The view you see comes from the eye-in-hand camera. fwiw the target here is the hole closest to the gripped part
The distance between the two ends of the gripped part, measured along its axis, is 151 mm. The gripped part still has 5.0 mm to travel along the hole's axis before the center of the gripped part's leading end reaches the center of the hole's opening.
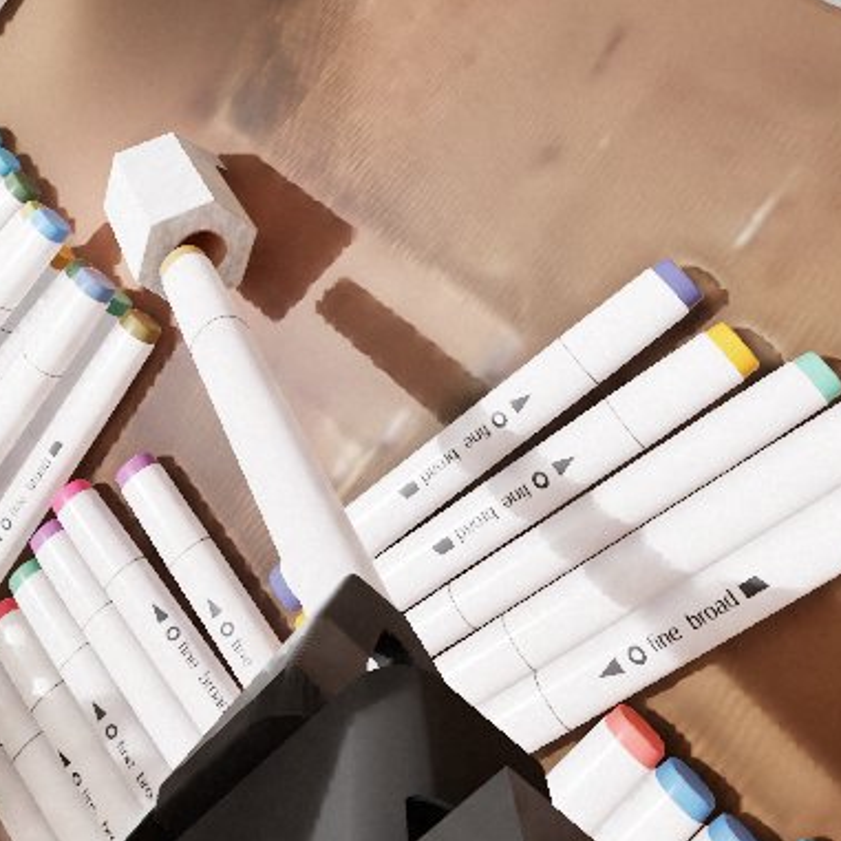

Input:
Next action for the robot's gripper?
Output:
Move the gripped part 5.2 mm to the right and 3.9 mm away from the viewer. Then slide it straight in.
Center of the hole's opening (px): x=197, y=256
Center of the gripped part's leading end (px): x=182, y=264
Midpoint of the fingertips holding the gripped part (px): x=350, y=630
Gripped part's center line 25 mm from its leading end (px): x=206, y=315
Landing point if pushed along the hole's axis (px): x=177, y=255
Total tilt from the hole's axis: 1°
